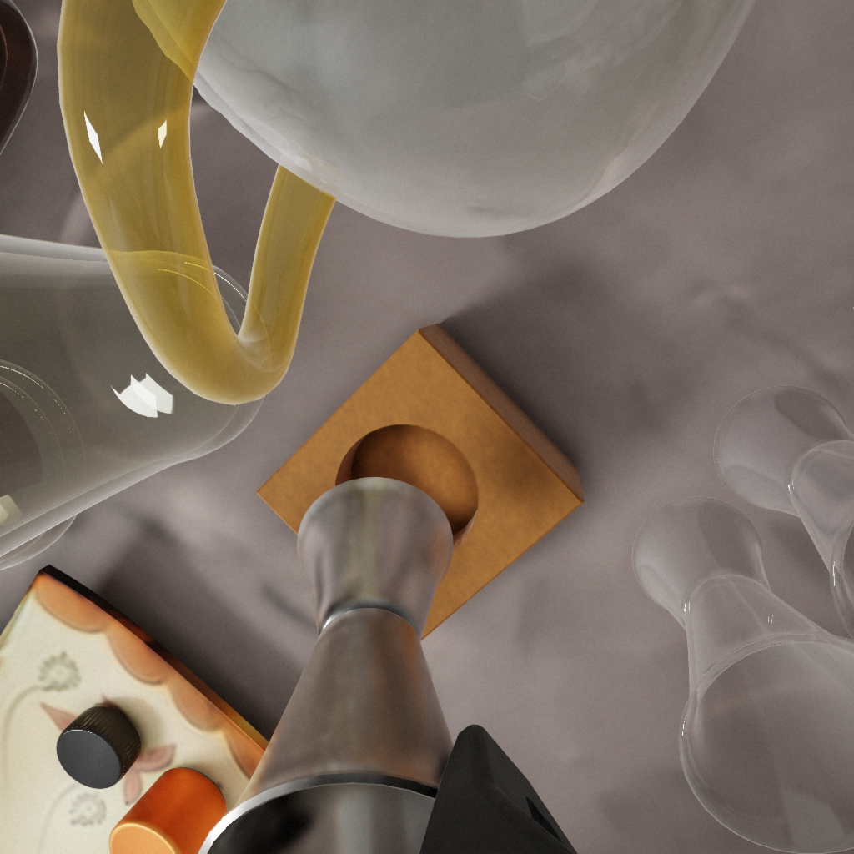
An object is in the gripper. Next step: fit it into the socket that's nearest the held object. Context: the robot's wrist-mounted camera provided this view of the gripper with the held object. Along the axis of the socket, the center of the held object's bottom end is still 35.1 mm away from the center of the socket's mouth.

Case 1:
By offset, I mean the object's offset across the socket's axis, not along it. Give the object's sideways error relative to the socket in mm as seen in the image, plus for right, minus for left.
-0.9 mm
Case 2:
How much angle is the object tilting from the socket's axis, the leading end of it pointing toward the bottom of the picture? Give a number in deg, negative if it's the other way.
-12
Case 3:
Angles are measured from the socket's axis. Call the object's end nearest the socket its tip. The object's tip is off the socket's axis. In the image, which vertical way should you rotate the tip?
Down
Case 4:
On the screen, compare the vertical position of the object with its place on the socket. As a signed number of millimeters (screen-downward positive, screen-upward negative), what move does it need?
-3.0 mm
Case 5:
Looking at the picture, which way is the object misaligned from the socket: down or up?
Down
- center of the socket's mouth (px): (405, 496)
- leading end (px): (375, 545)
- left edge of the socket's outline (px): (334, 492)
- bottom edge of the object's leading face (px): (377, 609)
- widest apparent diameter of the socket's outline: 146 px
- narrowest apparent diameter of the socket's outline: 137 px
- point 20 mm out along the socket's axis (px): (391, 516)
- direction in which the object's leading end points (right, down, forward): [-0.03, -0.39, 0.92]
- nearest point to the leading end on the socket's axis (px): (379, 534)
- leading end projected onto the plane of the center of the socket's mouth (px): (402, 505)
